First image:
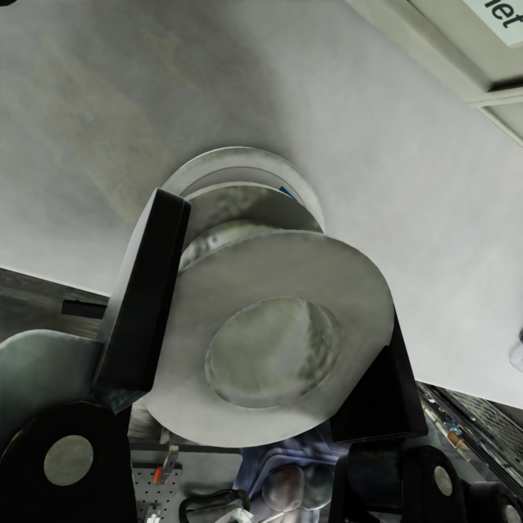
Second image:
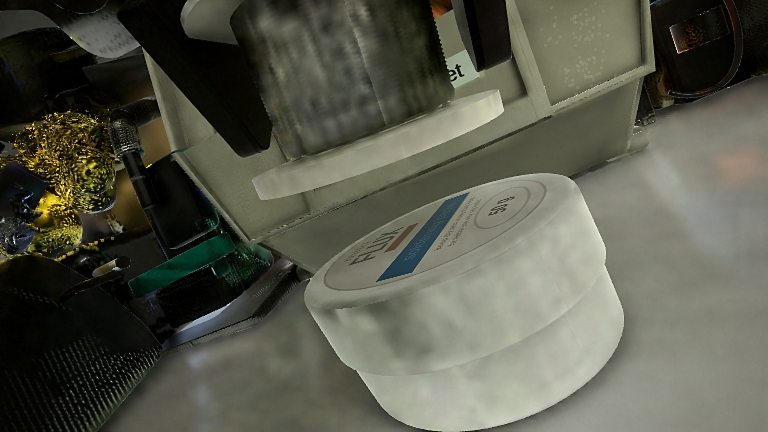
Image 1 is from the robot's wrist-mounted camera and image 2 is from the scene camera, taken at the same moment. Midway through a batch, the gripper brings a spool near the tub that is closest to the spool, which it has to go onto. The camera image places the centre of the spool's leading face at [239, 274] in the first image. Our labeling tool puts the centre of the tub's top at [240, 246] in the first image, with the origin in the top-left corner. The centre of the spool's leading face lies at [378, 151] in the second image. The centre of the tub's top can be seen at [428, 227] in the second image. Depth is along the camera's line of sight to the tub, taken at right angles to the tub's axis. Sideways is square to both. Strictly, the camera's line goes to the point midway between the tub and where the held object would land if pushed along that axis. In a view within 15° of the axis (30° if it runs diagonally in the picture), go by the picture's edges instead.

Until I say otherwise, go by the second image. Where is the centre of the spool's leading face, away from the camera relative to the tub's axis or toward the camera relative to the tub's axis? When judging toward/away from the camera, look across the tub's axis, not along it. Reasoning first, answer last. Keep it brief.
The second image: leading end at [378, 151], tub at [428, 227]
The first image: leading end at [239, 274], tub at [240, 246]
Let g be the gap along the axis, d the offset away from the second image's camera, and s the offset to the right in the second image
s ≈ -3.4 mm
In the second image it looks 19.3 mm out along the axis: 0.98 g + 0.22 d = 19.3
In the first image it looks -4.7 mm across the axis (right is positive): 0.75 d + 0.66 s = -4.7
Solving: g = 20.4 mm, d = -3.3 mm
=> Toward
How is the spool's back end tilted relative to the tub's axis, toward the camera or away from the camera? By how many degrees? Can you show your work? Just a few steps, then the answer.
If it were straight, the spool would be seen about 90° from end-on
It's seen about 85° from end-on
Its back end leans 90 - 85 = 5° toward the camera, so its leading end points away from the camera
=> Toward, 5 degrees
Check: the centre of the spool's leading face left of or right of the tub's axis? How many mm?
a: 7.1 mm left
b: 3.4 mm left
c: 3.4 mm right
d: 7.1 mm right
b
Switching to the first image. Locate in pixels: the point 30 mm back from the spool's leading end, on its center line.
[271, 337]
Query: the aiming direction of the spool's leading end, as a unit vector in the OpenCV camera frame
[-0.29, -0.41, 0.87]
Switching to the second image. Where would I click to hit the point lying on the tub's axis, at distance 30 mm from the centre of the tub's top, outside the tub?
[375, 105]
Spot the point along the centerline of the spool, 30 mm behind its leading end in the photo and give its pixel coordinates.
[327, 9]
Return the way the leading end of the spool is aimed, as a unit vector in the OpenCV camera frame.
[0.34, 0.91, 0.24]
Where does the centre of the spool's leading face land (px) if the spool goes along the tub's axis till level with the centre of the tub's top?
[416, 236]
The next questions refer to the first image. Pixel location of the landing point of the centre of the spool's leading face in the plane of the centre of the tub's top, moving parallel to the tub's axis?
[228, 253]
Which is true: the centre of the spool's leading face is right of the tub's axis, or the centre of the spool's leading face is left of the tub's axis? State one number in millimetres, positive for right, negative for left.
-4.7
